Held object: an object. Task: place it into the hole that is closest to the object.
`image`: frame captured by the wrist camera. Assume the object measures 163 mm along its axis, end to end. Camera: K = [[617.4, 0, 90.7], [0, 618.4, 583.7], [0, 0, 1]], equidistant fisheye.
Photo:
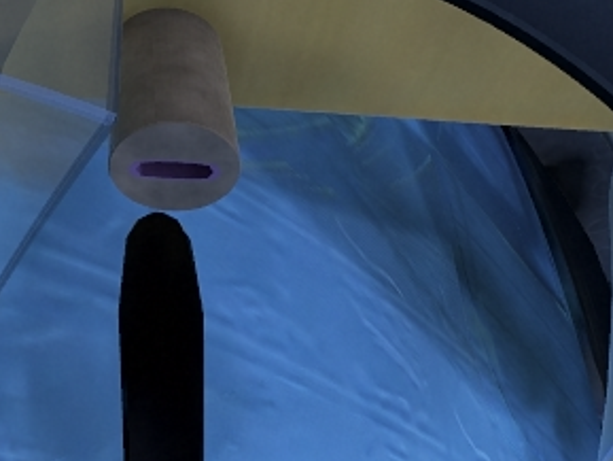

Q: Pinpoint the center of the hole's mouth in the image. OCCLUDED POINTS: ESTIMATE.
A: (174,170)
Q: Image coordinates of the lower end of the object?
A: (158,216)
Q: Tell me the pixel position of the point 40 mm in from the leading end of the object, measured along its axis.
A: (157,424)
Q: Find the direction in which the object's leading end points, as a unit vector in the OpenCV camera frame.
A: [0.04, -1.00, 0.06]
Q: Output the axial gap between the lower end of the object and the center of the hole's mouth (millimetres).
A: 23 mm
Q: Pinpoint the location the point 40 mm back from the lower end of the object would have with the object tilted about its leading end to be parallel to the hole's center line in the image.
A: (160,417)
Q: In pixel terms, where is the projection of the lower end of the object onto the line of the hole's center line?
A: (178,251)
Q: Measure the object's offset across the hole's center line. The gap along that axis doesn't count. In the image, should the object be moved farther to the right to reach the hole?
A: Yes
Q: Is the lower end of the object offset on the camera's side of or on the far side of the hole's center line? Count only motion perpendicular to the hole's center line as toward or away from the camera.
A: camera's side
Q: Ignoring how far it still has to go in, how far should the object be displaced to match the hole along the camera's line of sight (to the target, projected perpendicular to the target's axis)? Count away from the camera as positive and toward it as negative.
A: +10 mm
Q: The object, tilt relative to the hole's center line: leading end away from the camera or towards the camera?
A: towards
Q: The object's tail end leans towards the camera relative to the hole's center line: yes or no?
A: no
